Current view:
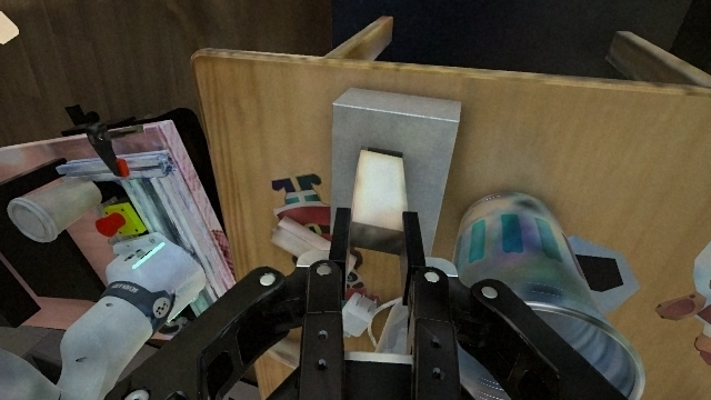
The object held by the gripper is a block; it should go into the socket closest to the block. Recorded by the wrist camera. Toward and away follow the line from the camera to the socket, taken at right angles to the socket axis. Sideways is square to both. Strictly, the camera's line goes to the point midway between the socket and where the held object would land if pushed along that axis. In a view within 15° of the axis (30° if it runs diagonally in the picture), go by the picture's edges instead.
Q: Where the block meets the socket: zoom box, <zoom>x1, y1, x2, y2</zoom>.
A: <zoom>240, 110, 400, 270</zoom>
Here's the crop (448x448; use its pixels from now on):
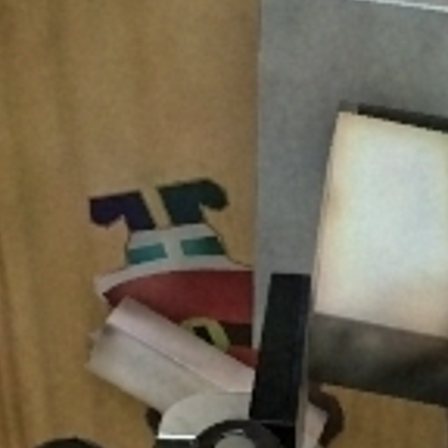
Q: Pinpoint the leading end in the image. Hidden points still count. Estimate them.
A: [390, 150]
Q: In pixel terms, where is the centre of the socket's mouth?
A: [393, 140]
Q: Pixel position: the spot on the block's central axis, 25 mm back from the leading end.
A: [389, 206]
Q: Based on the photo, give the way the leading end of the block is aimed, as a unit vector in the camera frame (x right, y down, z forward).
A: [0.07, -0.53, 0.85]
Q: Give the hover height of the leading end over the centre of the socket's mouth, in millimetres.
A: 5.5 mm
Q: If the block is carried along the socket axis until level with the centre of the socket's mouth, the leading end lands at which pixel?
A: [395, 140]
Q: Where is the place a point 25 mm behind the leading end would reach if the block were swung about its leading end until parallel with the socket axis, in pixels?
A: [363, 202]
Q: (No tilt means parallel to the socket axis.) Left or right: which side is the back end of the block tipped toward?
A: Right
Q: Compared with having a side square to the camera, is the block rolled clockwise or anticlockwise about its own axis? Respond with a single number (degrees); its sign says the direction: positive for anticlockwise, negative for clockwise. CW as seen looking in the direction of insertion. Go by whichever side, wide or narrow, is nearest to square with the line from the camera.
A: -12
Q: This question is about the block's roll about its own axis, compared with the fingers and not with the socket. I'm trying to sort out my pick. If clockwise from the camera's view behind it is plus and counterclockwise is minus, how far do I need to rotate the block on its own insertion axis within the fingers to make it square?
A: -9°
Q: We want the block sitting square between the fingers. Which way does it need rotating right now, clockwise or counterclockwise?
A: It needs rotating counterclockwise, by 9°.
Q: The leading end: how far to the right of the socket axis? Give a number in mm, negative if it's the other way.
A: 0.4
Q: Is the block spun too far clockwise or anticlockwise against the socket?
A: clockwise
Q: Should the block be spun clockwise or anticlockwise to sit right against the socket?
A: anticlockwise
